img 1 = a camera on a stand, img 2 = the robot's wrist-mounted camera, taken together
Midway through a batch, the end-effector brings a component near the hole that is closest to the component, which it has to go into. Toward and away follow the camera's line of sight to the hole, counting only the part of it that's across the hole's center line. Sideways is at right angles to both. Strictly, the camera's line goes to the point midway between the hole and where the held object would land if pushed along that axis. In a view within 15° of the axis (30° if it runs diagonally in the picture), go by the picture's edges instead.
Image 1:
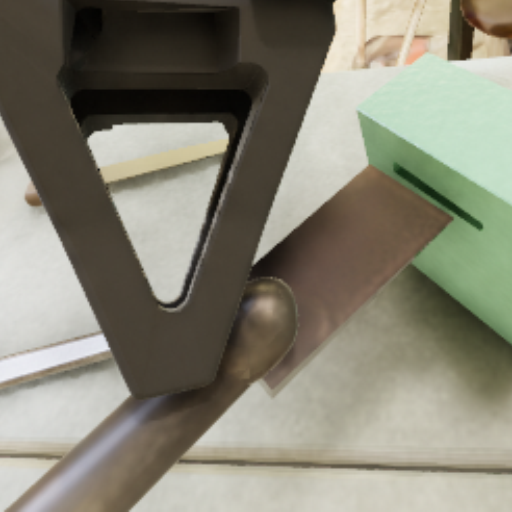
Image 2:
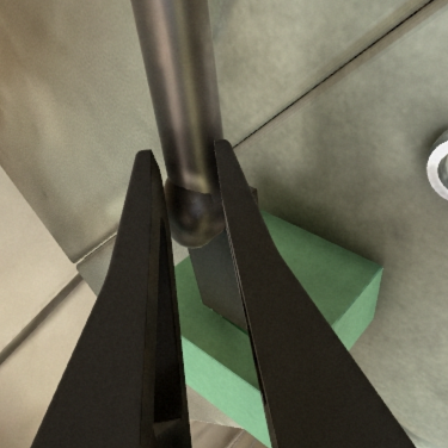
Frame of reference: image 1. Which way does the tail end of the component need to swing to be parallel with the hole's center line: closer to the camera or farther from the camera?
farther
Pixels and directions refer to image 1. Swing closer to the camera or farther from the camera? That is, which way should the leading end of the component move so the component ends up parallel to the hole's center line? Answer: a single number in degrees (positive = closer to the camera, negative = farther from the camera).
3
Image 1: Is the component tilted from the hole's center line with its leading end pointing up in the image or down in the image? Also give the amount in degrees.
up, 1°
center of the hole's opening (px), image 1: [434, 194]
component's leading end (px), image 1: [409, 189]
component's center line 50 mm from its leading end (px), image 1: [271, 323]
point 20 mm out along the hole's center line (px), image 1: [386, 240]
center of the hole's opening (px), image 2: [234, 319]
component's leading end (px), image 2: [235, 322]
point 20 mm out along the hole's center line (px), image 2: [231, 281]
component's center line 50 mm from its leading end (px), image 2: [215, 208]
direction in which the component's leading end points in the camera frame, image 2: [0.09, 0.78, 0.62]
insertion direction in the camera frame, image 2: [0.03, 0.78, 0.62]
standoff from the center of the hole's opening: 5.6 mm
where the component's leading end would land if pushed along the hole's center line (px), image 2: [236, 332]
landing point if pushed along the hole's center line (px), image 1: [422, 177]
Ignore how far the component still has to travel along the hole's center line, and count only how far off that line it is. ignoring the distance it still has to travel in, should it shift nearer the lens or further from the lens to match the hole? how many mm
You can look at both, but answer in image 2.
further from the lens, 5.9 mm
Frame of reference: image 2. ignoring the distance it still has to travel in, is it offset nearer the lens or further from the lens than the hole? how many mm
nearer the lens, 5.9 mm
